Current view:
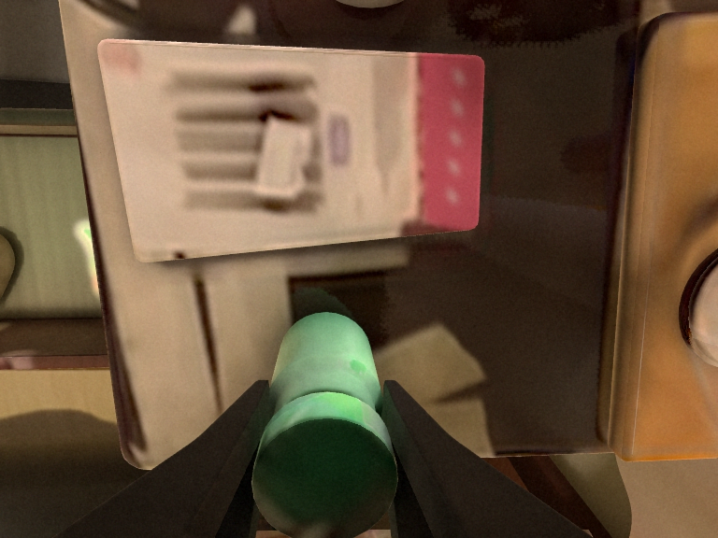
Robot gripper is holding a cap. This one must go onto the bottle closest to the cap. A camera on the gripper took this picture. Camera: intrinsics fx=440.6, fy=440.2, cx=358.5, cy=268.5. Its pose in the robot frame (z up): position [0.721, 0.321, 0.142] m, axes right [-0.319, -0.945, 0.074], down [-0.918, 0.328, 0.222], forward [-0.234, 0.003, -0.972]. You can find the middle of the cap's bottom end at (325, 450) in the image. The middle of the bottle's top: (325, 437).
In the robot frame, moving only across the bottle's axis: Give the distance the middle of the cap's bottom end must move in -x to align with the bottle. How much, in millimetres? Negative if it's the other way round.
-2
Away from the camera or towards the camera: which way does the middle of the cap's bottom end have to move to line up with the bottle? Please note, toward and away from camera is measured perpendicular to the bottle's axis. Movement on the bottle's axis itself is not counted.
Towards
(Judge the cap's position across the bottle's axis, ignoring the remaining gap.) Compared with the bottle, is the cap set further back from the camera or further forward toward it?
Further back
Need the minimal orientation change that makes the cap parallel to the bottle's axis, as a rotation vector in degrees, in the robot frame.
[0, 0, 0]
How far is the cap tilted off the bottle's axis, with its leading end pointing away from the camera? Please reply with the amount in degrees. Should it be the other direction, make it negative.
0
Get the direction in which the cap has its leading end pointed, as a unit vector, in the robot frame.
[-0.01, 0.00, -1.00]
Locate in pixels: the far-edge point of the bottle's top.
(325, 485)
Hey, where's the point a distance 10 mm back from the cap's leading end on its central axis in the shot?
(325, 481)
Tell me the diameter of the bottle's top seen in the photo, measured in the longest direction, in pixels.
109 px
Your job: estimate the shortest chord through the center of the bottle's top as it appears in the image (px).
95 px
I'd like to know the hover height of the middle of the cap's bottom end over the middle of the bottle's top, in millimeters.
2 mm
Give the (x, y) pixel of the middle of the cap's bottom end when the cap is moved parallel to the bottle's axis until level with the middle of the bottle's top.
(325, 445)
